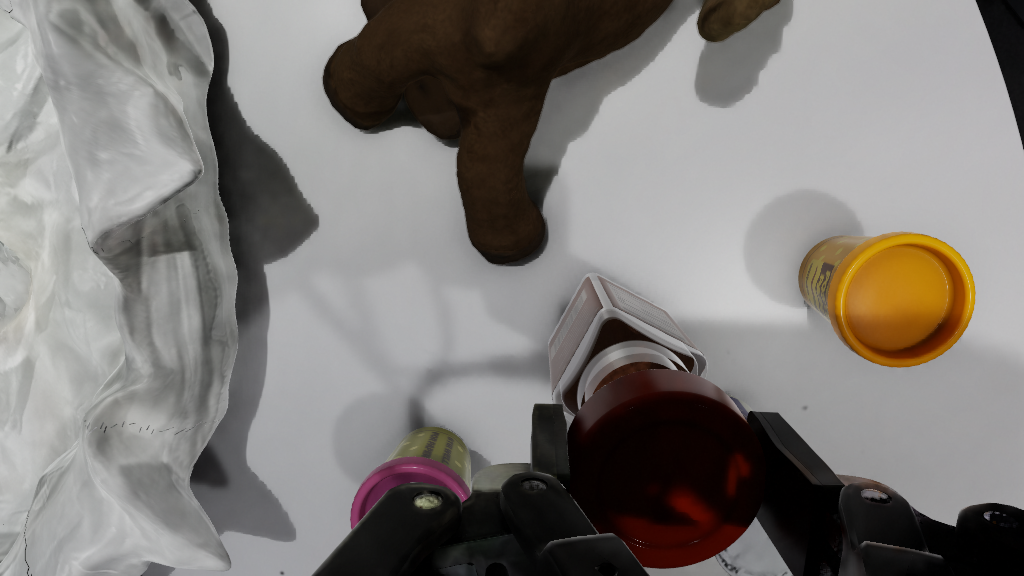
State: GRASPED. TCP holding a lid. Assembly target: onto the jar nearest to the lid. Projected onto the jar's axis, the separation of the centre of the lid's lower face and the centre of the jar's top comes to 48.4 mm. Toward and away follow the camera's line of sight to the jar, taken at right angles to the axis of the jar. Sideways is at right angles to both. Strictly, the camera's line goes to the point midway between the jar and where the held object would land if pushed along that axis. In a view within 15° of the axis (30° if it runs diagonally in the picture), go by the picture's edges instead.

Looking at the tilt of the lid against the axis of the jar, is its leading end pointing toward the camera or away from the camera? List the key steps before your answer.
If it were straight, the lid would be seen about 26° from end-on
It's seen about 31° from end-on
Its tail end leans 31 - 26 = 5° away from the camera, so its leading end points toward the camera
Final answer: Toward
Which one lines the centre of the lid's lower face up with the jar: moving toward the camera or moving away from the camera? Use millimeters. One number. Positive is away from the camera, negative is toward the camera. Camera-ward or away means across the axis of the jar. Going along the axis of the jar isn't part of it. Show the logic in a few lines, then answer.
Leading end at [655, 454], jar at [641, 412]
Gap along the axis ≈ 48.4 mm
Pushed straight on, it lands at [628, 387]
Its miss has a component of 28.1 px toward the camera
Scale that way ≈ 3.08 px/mm
Offset = 28.1 / 3.08 = 9.1 mm
Final answer: 9.1
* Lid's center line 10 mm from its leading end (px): [664, 476]
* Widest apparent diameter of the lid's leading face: 187 px
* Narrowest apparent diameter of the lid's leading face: 165 px
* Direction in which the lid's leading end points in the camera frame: [0.01, -0.26, 0.96]
